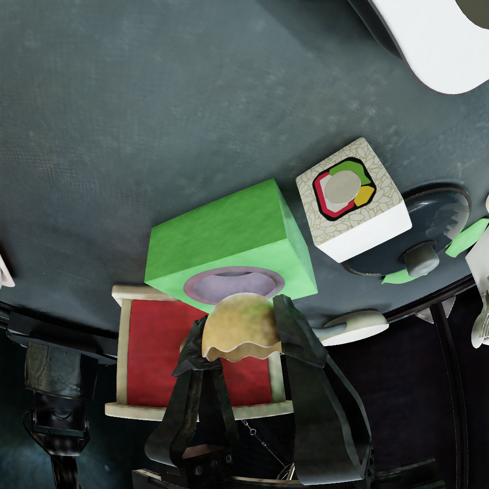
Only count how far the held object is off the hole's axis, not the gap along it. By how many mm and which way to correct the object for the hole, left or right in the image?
4.1 mm left

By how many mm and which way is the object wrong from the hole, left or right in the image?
4.1 mm right

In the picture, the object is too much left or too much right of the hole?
Too much right

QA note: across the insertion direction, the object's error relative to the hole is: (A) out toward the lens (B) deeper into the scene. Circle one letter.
A

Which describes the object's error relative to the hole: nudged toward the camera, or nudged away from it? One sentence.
It's nudged toward the camera.

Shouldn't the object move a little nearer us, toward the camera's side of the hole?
No
